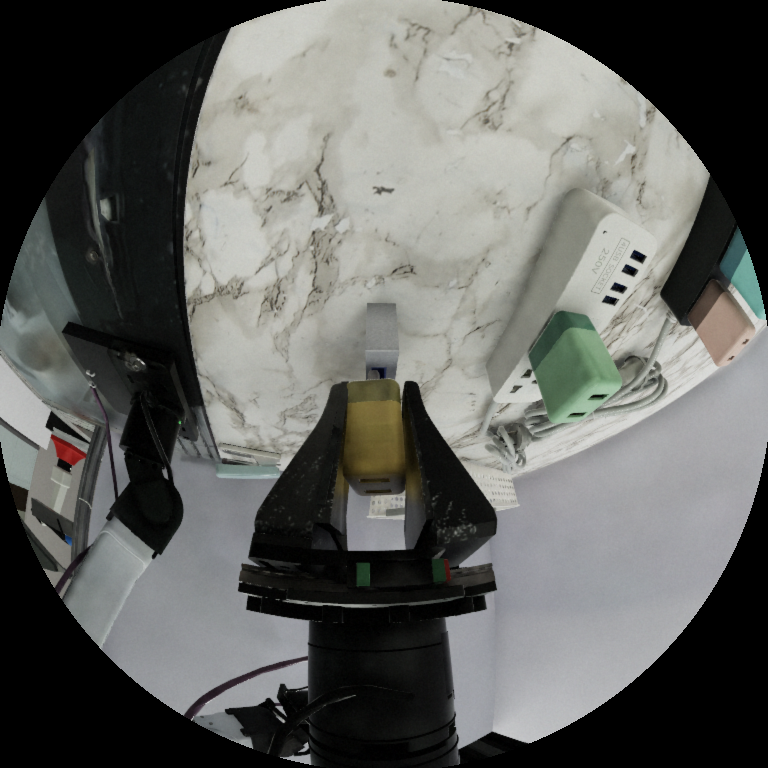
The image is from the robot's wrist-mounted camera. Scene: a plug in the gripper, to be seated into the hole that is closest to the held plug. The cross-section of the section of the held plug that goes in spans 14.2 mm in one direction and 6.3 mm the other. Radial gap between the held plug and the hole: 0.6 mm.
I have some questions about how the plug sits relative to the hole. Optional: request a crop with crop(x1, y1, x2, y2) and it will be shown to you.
crop(300, 350, 430, 480)
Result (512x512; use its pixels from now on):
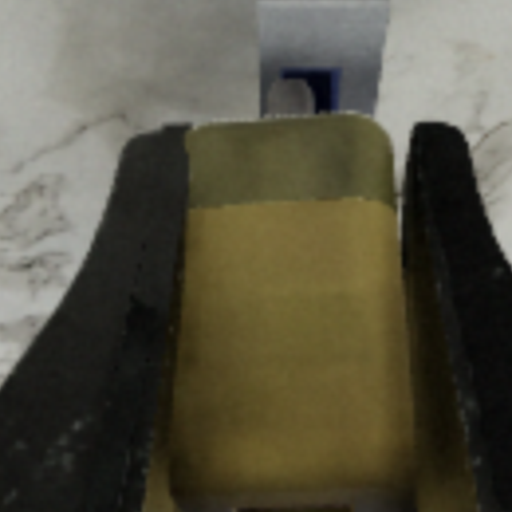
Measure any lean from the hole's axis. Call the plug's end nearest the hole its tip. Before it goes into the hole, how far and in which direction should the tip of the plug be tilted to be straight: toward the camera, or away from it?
5.2° toward the camera
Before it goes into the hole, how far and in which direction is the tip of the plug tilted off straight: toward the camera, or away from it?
5.2° away from the camera
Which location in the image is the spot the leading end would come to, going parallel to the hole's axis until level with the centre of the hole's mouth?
x=294, y=103
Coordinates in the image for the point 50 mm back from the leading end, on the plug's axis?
x=299, y=440
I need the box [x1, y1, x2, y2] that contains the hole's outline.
[283, 71, 338, 132]
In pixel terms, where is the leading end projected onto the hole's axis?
x=309, y=109
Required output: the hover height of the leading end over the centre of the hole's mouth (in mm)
1.1 mm
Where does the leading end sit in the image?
x=294, y=110
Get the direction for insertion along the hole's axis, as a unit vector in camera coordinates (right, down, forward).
[-0.02, -0.84, 0.54]
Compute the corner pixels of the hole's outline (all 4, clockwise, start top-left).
x=283, y=71, x=338, y=72, x=333, y=132, x=283, y=132
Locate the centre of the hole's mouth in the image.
x=309, y=103
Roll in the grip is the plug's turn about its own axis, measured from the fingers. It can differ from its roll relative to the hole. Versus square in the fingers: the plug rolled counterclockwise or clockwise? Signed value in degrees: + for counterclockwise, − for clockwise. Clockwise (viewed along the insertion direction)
+6.1
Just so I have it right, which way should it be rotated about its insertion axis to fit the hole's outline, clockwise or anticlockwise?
Clockwise
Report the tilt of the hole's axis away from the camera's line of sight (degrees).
55.7°
